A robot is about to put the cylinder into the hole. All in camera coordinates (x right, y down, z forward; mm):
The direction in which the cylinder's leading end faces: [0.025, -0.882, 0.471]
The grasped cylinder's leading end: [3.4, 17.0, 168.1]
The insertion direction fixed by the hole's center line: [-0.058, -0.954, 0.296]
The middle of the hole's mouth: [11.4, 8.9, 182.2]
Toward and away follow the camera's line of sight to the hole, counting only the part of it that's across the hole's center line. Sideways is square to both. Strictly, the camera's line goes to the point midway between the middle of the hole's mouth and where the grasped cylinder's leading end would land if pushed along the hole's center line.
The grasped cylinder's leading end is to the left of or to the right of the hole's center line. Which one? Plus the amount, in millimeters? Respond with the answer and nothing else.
left, 8 mm

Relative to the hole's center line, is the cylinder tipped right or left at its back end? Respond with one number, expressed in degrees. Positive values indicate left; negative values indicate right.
4

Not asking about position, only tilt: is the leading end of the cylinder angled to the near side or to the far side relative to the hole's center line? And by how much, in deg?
far side, 11°

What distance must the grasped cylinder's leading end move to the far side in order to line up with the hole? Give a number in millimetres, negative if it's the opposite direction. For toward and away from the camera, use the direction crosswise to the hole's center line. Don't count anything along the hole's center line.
12
